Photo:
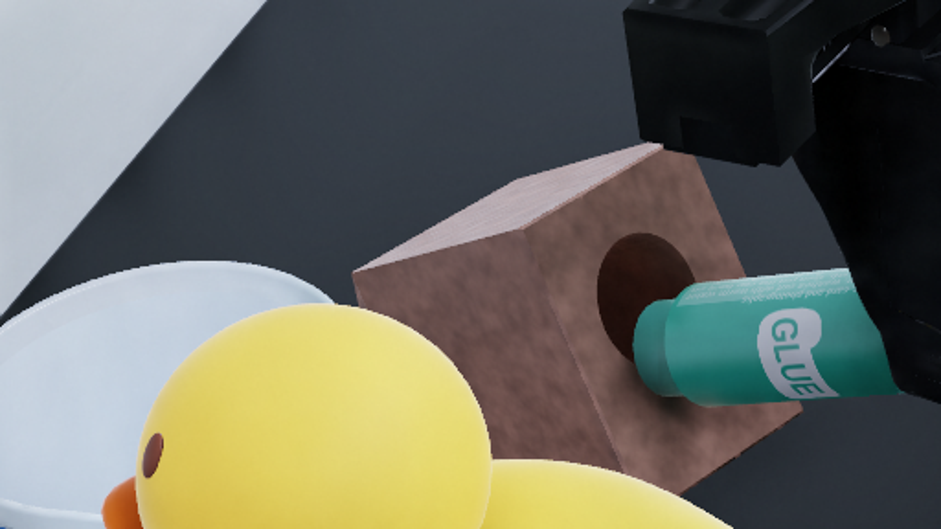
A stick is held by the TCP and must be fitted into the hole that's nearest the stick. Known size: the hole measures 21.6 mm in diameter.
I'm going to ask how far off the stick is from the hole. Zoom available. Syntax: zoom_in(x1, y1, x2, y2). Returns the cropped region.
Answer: zoom_in(521, 109, 941, 529)
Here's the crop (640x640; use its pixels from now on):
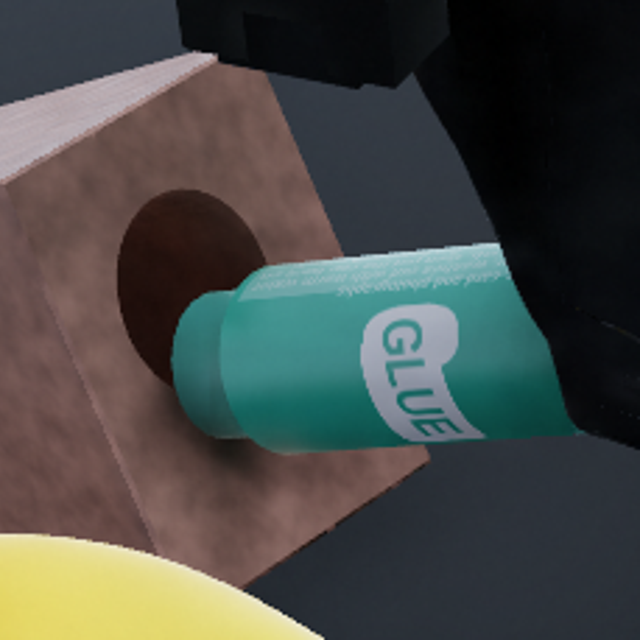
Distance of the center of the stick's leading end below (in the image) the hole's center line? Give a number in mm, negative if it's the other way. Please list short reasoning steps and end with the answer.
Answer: Leading end at [221, 365], hole at [196, 292]
Gap along the axis ≈ 1.8 mm
Pushed straight in, it lands at [209, 367]
Its miss has a component of 75.7 px toward the bottom of the picture
Scale that way ≈ 9.79 px/mm
Offset = 75.7 / 9.79 = 7.7 mm
Answer: 7.7
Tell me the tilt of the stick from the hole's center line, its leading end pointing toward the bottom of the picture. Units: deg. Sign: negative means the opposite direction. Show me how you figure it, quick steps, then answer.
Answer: Leading end at [221, 365]
30 mm back along its center line: [450, 345]
If it were straight, that would be at [426, 320]
The difference has a component of 30.0 px toward the bottom of the picture
At about 10.21 px/mm, that's 30.0 / 10.21 = 2.9 mm
Its rear end leans asin(2.9 / 30) = 6° that way, so its leading end points toward the top of the picture
Answer: -6
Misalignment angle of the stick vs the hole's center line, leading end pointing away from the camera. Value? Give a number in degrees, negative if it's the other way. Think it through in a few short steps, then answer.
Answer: Leading end at [221, 365]
30 mm back along its center line: [450, 345]
If it were straight, that would be at [426, 320]
The difference has a component of 19.2 px further from the camera
At about 7.18 px/mm, that's 19.2 / 7.18 = 2.7 mm
Its rear end leans asin(2.7 / 30) = 5° that way, so its leading end points nearer to the camera
Answer: -5
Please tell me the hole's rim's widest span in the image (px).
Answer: 211 px
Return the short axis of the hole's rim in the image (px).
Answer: 153 px
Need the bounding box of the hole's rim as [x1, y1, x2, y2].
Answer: [116, 189, 273, 397]
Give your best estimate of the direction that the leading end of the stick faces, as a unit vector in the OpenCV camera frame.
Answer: [-0.71, 0.08, 0.70]
